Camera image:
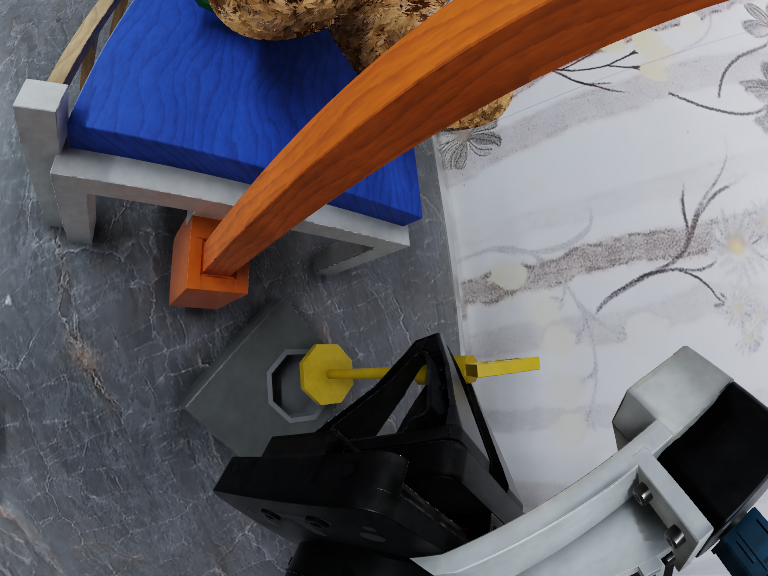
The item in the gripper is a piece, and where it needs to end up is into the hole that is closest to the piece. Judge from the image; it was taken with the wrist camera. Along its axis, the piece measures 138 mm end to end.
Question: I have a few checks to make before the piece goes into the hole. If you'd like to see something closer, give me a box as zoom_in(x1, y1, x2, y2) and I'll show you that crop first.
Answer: zoom_in(220, 230, 510, 520)
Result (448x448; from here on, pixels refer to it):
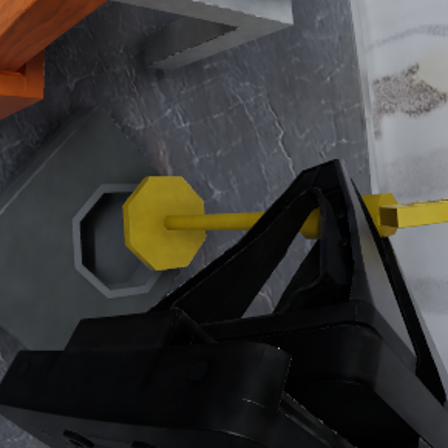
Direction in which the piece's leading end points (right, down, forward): [-0.70, 0.19, 0.69]
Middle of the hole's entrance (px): [124, 240]
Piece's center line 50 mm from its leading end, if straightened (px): [243, 222]
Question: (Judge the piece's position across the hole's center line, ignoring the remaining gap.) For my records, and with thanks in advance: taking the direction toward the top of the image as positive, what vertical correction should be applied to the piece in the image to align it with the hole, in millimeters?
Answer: -8 mm
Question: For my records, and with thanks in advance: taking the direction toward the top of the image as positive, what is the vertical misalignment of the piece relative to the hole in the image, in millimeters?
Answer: +8 mm
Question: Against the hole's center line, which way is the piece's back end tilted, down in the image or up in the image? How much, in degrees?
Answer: 0°
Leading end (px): [162, 222]
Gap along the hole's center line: 5 mm
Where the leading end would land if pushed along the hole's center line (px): [156, 222]
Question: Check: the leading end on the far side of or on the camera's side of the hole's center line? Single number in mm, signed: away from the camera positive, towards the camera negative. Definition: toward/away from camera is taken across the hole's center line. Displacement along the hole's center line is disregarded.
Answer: 15
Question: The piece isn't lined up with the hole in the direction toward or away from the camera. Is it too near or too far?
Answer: Too far
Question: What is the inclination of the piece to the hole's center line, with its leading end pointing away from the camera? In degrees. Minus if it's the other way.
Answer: -1
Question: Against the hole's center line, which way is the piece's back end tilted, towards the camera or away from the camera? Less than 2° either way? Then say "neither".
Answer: neither
